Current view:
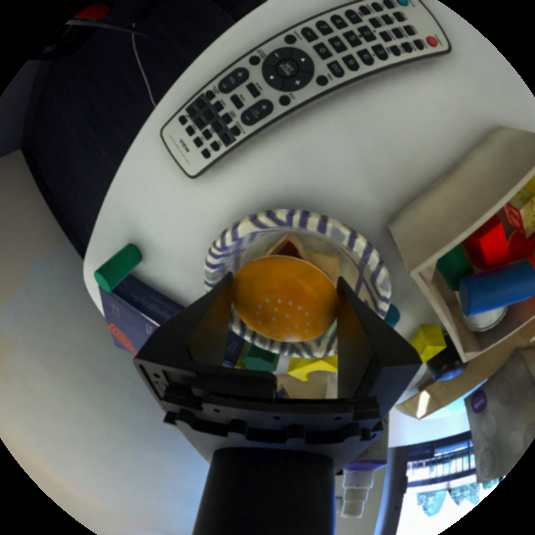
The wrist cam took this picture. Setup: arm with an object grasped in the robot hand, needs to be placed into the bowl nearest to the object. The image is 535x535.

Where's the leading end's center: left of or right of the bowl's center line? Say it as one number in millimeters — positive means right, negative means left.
-5.9
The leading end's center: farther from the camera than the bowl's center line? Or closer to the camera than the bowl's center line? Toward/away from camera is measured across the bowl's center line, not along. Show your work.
Leading end at (284, 297), bowl at (291, 306)
Gap along the axis ≈ 9.6 mm
Pushed straight in, it lands at (287, 288)
Its miss has a component of 15.9 px closer to the camera
Scale that way ≈ 0.96 px/mm
Offset = 15.9 / 0.96 = 16.6 mm
Final answer: Closer
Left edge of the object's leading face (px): (235, 284)
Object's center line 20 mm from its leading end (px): (278, 319)
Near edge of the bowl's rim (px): (312, 228)
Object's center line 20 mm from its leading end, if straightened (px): (278, 319)
